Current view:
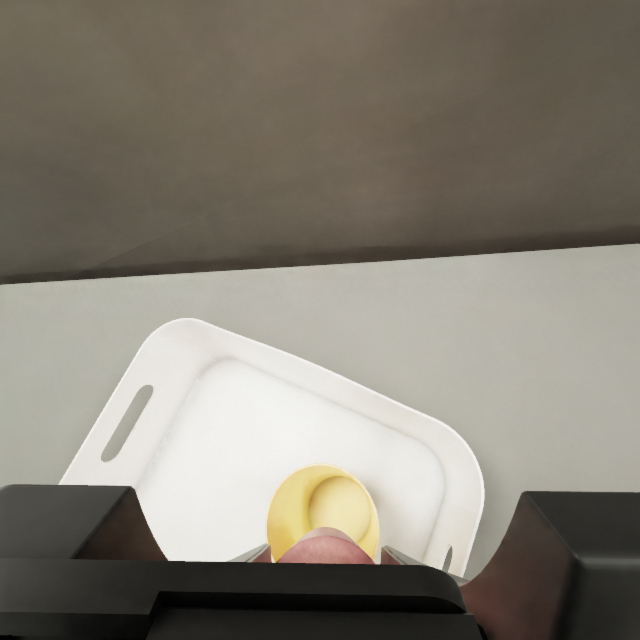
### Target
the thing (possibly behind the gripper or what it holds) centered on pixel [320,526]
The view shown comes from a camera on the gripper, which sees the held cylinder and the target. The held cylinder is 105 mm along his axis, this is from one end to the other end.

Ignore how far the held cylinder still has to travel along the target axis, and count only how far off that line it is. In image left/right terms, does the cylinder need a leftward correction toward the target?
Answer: Yes
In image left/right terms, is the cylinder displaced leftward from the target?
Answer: No
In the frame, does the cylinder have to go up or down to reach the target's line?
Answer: It has to go up in the frame.
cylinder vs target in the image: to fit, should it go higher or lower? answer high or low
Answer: high
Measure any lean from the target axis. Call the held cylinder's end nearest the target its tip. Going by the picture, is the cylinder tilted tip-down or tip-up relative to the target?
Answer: tip-down
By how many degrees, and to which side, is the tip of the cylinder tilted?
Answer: 11° to the left
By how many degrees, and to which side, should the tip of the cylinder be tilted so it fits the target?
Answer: 11° to the right
